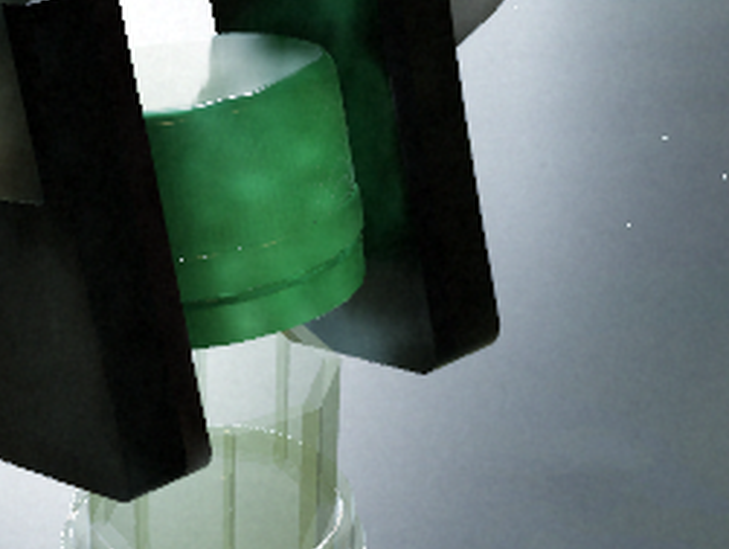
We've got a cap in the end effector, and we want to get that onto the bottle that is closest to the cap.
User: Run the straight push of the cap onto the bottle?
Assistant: Not yet. Swing the cap's tail end 10° right and 11° to the near side, pivoting on its leading end. Then guide it straight on.
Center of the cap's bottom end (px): [211, 294]
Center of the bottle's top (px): [214, 366]
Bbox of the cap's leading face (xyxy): [56, 240, 365, 354]
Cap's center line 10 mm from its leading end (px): [190, 176]
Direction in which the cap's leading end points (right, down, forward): [0.13, 0.92, 0.37]
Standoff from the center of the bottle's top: 0.0064 m
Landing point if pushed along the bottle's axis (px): [211, 362]
